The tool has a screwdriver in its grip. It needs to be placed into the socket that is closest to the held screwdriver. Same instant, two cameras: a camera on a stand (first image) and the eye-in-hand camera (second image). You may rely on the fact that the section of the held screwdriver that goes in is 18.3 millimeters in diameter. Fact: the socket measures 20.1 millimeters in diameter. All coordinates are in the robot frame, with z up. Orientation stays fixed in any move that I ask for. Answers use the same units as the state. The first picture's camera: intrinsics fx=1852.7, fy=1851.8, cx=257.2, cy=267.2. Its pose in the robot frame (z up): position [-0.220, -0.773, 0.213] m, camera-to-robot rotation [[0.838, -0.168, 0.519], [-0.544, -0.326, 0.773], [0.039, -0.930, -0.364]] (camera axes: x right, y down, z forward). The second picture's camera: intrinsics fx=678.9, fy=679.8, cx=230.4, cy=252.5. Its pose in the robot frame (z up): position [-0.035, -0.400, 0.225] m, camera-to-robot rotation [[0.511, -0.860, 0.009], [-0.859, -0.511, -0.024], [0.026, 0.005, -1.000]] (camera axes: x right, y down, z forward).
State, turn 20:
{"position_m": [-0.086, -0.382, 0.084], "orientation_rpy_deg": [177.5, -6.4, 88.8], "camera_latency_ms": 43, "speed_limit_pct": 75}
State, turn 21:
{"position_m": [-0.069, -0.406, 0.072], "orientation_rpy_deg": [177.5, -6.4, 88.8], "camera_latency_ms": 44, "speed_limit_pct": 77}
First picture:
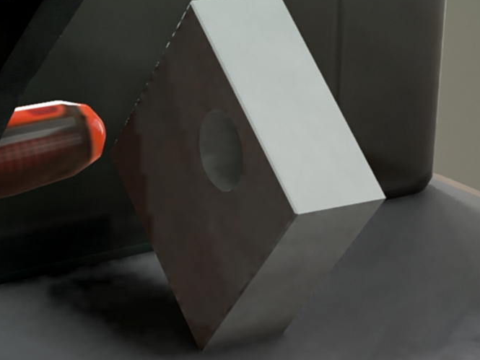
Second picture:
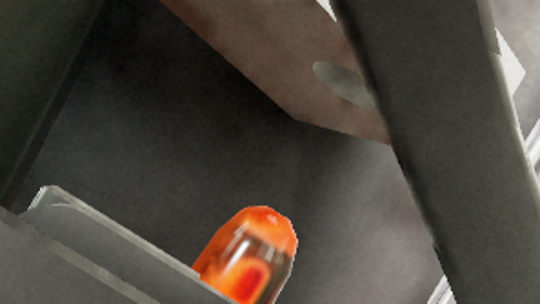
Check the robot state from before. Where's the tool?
[-0.069, -0.406, 0.072]
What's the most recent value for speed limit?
77%
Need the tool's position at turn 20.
[-0.086, -0.382, 0.084]
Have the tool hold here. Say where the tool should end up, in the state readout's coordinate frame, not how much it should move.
[-0.069, -0.406, 0.072]
